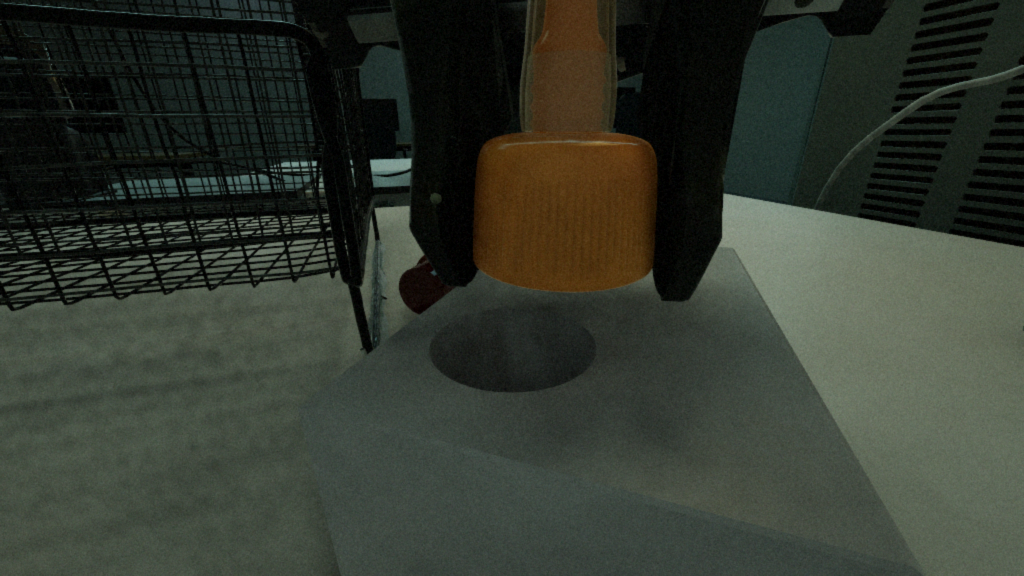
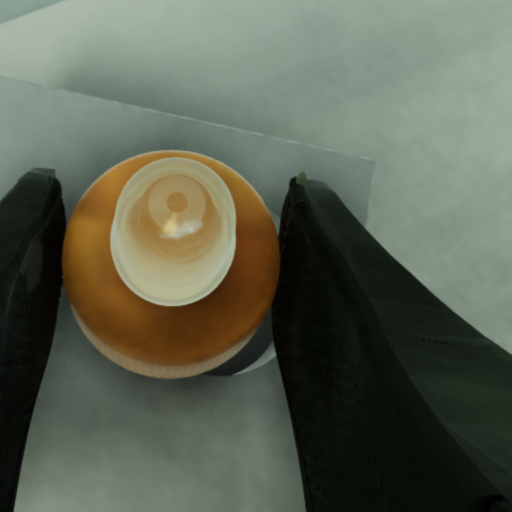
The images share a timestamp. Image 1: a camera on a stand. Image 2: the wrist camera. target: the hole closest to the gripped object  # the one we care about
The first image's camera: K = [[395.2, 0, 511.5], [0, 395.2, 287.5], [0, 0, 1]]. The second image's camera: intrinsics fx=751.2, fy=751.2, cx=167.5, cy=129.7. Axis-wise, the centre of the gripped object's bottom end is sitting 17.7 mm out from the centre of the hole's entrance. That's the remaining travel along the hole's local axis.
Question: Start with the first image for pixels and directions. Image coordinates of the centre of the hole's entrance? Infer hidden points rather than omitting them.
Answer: (512, 342)
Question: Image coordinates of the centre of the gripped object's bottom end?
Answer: (560, 258)
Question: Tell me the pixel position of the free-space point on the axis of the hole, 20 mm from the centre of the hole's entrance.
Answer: (511, 246)
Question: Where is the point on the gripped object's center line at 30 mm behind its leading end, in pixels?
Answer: (569, 77)
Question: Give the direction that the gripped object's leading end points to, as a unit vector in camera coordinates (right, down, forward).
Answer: [0.00, 0.92, 0.39]
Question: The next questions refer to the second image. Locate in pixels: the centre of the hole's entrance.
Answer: (217, 279)
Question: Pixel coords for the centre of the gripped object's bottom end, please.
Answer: (169, 271)
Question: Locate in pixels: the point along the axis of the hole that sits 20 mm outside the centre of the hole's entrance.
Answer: (227, 261)
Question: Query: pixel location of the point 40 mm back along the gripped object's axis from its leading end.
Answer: (172, 206)
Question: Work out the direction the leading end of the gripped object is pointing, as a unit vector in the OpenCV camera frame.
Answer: [-0.01, 0.35, 0.94]
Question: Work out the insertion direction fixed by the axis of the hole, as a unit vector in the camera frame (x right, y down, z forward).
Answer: [-0.02, 0.33, 0.94]
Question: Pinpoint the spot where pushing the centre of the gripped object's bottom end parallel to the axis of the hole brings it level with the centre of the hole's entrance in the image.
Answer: (167, 285)
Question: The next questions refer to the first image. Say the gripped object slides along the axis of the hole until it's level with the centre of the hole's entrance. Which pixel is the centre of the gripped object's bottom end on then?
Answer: (557, 341)
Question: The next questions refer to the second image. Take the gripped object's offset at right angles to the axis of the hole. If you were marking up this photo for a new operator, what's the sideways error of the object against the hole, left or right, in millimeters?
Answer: Left, 9 mm
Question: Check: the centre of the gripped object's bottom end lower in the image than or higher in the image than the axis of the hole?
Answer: Lower
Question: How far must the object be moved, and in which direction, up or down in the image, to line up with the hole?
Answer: 1 mm up
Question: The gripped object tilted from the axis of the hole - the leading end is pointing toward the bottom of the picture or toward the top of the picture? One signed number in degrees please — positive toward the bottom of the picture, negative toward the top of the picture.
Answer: 1
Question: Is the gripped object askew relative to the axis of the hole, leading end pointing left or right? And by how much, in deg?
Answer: Right, 1 degree
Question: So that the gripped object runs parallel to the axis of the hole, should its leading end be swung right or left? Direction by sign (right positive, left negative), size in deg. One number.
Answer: -1
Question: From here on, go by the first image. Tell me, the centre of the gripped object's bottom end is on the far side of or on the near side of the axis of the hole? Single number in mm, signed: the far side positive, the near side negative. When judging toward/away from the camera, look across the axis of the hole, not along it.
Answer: 1
